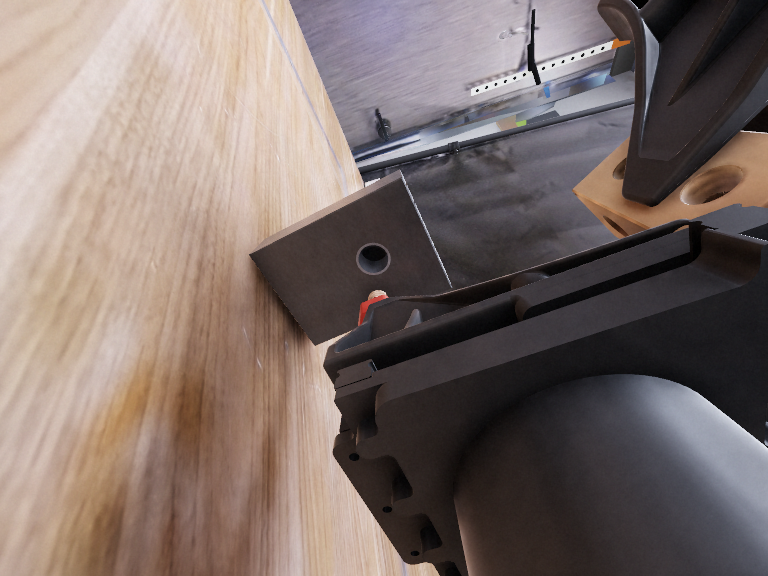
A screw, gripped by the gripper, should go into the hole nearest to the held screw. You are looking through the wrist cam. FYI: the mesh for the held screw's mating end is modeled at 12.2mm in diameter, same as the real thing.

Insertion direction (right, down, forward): [0.00, -0.45, 0.89]

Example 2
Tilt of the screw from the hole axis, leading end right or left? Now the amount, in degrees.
Can't tell exactly from this view: somewhere between 27° left and 4° right. I'd look again from closer, or from another side.
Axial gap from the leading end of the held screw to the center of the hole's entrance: 7 mm
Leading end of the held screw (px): x=378, y=298
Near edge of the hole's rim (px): x=373, y=245

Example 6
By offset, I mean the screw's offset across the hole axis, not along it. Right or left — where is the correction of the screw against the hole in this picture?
Left

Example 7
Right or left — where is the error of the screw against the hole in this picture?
Right

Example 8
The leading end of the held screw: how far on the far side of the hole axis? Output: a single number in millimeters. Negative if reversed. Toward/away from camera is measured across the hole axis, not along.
23
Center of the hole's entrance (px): x=373, y=259

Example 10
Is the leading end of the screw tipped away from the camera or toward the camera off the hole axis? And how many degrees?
Can't tell exactly from this view: somewhere between 21° toward and 9° away. I'd look again from closer, or from another side.
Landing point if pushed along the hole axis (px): x=378, y=293
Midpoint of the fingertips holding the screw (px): x=389, y=320
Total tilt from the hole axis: 5°
